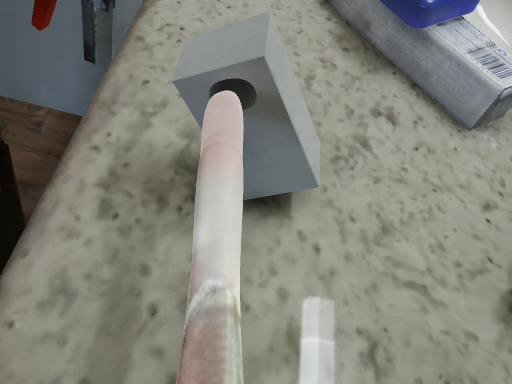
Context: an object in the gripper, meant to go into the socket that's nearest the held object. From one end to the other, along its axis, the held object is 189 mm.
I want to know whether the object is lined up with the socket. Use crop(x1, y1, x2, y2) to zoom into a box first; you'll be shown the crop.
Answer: crop(130, 60, 310, 240)
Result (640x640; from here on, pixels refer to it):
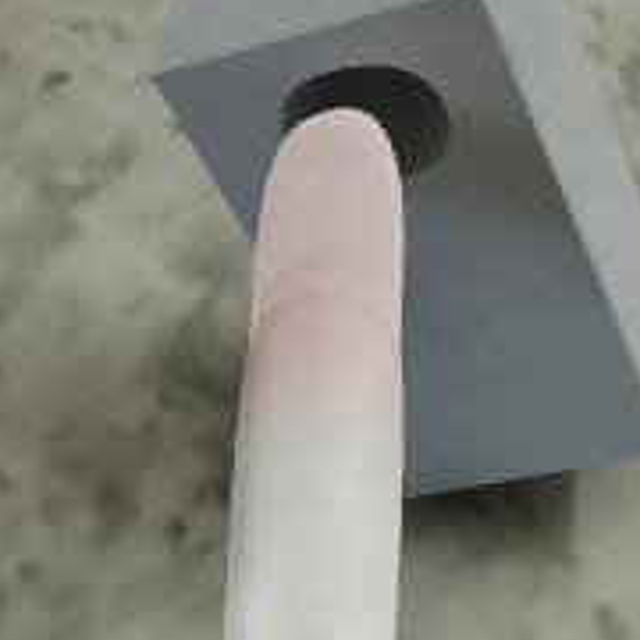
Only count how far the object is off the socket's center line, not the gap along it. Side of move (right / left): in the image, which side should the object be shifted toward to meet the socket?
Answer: Right
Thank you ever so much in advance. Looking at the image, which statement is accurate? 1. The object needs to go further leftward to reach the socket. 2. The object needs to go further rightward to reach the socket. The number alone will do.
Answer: 2
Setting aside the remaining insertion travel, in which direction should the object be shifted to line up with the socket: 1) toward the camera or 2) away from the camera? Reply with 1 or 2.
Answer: 1
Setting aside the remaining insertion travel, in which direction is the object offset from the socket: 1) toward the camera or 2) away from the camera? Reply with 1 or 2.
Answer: 2
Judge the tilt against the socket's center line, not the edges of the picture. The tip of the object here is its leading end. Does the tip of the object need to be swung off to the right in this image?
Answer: Yes.
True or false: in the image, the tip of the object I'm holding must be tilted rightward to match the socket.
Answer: True
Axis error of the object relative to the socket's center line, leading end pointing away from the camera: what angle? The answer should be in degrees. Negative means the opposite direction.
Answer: +5
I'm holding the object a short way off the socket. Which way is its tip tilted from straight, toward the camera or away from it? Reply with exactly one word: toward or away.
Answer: away
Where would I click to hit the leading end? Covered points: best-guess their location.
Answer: [336, 131]
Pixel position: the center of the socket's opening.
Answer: [365, 126]
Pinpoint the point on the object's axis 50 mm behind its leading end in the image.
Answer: [311, 566]
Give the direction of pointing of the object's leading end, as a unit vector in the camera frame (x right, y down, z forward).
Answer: [-0.01, -0.72, 0.69]
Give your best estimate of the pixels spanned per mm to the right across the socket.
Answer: 11.5
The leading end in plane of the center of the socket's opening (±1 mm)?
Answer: yes
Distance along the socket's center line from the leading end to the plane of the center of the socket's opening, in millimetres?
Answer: 1 mm
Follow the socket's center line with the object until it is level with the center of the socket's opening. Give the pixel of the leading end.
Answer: [337, 126]
